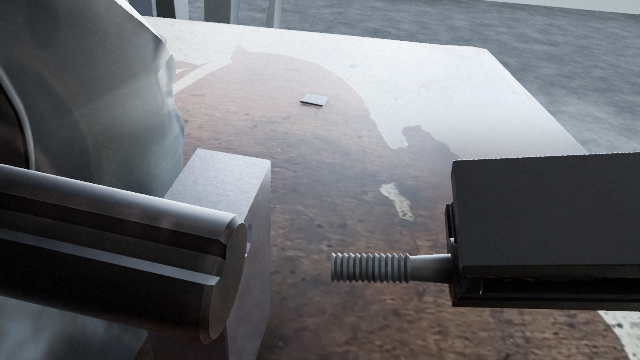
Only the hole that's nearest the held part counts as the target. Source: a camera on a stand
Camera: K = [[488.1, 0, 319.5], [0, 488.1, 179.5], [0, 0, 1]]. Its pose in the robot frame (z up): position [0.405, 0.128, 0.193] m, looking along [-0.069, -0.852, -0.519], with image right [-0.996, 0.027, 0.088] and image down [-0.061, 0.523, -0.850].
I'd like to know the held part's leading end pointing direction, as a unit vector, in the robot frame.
[0.97, -0.15, -0.18]

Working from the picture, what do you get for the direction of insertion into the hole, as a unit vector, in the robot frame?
[0.98, -0.20, 0.00]

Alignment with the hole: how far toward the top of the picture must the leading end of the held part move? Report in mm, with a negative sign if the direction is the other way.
2.8

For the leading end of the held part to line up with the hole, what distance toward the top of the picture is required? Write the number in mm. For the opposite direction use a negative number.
2.8

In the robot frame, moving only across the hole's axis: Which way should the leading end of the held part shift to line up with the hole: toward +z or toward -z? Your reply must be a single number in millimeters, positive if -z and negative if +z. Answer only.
-1.4

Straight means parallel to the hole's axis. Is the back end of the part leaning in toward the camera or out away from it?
toward

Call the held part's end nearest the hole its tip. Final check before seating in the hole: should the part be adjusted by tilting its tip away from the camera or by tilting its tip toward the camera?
It should be adjusted by tilting its tip 4° toward the camera.

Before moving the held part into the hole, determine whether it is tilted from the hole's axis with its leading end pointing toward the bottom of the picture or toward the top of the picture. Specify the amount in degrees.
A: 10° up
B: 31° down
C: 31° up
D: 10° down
D

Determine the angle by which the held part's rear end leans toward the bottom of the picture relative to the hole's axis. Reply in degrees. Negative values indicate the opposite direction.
-10

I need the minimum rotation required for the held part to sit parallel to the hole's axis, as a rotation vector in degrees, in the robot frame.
[-2, -10, -3]

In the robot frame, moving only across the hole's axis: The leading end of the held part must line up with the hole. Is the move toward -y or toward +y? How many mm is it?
2.7 mm -y

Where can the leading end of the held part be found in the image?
(332, 267)

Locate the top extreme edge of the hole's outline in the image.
(250, 223)

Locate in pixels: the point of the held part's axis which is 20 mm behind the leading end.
(410, 268)

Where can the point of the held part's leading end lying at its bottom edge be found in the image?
(332, 282)

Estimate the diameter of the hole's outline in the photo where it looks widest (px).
36

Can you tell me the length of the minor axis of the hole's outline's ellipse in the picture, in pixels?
8

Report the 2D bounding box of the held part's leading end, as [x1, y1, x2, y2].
[330, 252, 334, 282]

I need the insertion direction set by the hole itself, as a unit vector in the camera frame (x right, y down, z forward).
[-0.98, -0.17, 0.10]

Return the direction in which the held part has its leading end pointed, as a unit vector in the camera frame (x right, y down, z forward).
[-0.99, 0.02, 0.15]

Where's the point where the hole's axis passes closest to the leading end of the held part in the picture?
(334, 256)

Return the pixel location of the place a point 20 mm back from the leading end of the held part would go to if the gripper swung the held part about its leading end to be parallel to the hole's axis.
(408, 281)

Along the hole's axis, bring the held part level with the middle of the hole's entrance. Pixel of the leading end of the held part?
(244, 251)
